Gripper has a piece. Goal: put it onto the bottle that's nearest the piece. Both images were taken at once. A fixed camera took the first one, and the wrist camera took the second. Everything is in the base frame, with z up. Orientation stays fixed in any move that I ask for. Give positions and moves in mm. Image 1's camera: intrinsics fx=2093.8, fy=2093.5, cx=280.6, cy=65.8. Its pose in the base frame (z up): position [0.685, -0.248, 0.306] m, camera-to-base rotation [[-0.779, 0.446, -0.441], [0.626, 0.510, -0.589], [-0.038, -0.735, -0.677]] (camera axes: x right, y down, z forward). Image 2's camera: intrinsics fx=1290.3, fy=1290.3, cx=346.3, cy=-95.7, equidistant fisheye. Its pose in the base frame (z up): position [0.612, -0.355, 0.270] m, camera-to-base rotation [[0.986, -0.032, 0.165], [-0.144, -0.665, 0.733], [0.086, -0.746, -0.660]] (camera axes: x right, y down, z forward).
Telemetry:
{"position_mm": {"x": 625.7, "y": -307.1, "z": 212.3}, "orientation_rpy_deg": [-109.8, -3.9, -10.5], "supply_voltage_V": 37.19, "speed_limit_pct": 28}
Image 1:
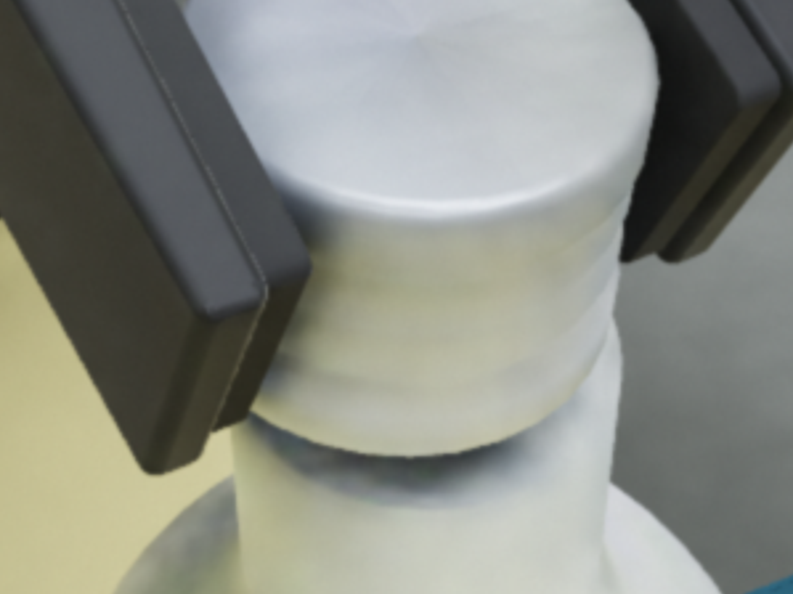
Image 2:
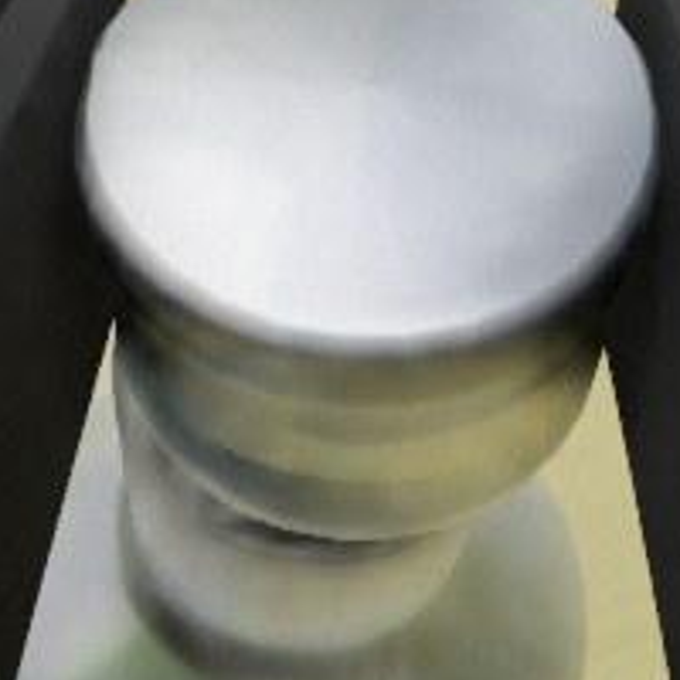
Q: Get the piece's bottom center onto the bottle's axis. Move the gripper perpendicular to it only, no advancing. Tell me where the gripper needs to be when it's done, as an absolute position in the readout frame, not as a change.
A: {"x": 623.8, "y": -306.0, "z": 212.3}
